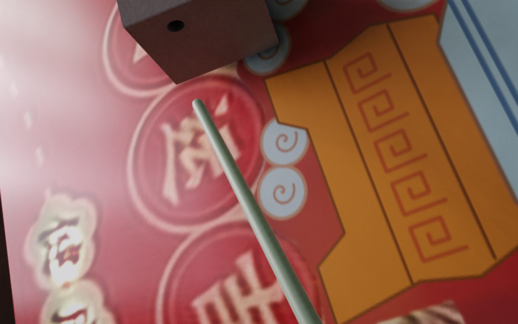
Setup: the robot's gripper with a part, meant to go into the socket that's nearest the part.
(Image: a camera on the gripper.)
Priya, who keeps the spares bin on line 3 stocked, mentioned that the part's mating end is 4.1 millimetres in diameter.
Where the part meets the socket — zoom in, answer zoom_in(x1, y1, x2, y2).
zoom_in(50, 0, 280, 230)
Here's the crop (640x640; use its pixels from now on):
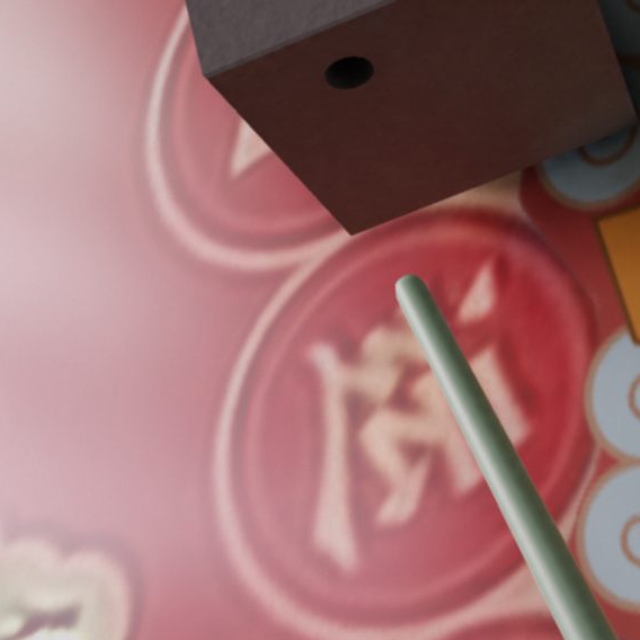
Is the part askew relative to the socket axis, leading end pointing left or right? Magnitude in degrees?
left, 8.7 deg
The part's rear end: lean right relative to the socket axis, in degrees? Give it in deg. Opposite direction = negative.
8.7
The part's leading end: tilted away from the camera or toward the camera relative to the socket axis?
away
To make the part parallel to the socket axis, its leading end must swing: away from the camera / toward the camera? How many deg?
toward, 15.6 deg
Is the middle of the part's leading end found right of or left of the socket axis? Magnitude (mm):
left, 0.2 mm
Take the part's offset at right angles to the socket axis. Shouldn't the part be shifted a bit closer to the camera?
No
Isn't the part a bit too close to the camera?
Yes
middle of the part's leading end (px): (406, 281)
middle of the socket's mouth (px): (349, 73)
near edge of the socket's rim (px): (345, 57)
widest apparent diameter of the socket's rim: 50 px
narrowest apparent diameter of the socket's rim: 31 px
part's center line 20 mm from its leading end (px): (466, 398)
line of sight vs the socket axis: 53.2 deg
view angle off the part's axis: 47.2 deg
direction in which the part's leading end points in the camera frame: [-0.42, -0.73, 0.54]
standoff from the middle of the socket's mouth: 33.8 mm
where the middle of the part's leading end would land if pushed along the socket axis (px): (343, 56)
